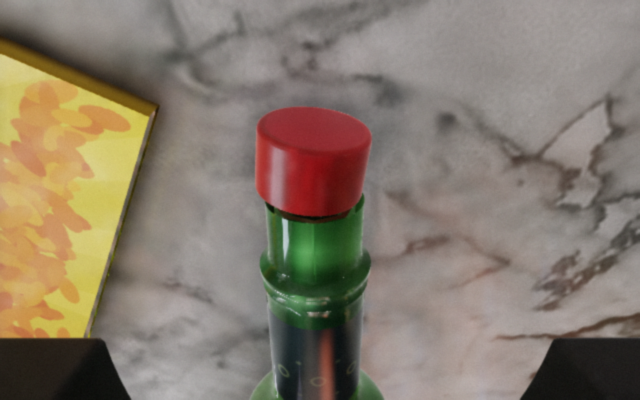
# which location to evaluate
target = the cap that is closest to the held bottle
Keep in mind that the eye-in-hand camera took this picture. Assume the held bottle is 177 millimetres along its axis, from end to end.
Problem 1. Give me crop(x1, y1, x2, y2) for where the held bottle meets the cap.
crop(140, 40, 500, 400)
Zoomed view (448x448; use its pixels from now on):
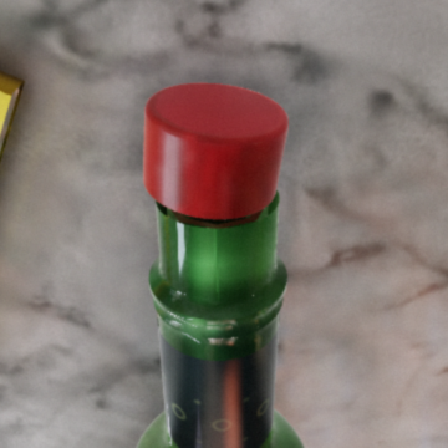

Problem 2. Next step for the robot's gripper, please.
Swing the held bottle's rear end 6° left and 4° to the far side, pivoting on its leading end. Move the held bottle 1.5 mm left. Then guide it straight in.
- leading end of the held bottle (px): [217, 195]
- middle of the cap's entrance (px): [210, 180]
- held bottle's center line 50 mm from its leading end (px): [219, 388]
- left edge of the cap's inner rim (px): [146, 173]
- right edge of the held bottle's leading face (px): [279, 196]
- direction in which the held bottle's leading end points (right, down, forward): [0.00, -0.88, -0.48]
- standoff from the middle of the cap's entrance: 3.2 mm
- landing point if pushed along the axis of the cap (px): [219, 180]
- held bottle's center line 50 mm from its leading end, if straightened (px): [196, 373]
